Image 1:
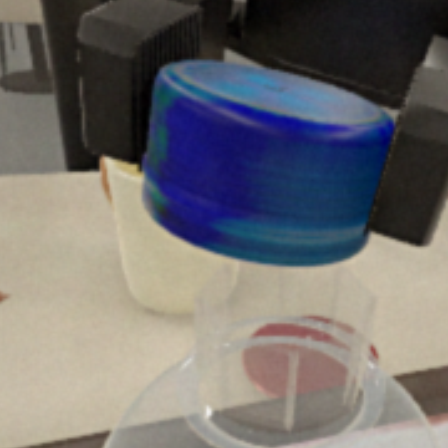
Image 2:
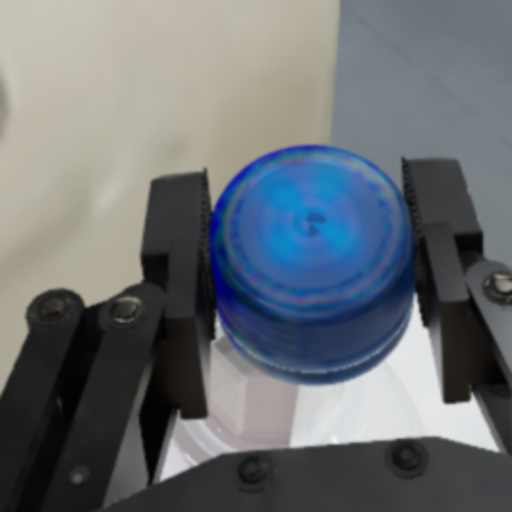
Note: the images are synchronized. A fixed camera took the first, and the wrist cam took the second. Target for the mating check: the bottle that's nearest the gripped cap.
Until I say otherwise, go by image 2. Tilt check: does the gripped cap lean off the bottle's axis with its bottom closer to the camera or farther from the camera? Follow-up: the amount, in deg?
7° farther
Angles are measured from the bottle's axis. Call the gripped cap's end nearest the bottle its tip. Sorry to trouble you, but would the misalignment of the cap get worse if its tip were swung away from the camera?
Yes
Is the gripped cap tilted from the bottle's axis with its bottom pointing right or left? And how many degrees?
6° right
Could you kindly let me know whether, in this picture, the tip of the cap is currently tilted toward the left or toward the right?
The tip is tilted toward the right.
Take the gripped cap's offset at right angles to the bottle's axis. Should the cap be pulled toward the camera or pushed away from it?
pushed
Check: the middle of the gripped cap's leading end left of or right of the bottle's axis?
right
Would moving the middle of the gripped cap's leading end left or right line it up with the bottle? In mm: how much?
6.1 mm left
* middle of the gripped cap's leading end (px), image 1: [259, 213]
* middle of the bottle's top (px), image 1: [288, 297]
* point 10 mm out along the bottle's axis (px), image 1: [291, 235]
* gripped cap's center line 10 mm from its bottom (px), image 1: [272, 144]
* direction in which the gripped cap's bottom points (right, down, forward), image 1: [-0.23, 0.86, 0.45]
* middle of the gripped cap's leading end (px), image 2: [314, 290]
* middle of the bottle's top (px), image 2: [273, 317]
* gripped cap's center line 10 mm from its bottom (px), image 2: [312, 251]
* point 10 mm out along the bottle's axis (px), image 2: [277, 274]
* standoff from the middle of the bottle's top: 10.6 mm
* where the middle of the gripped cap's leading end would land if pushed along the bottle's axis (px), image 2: [309, 335]
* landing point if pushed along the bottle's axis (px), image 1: [257, 278]
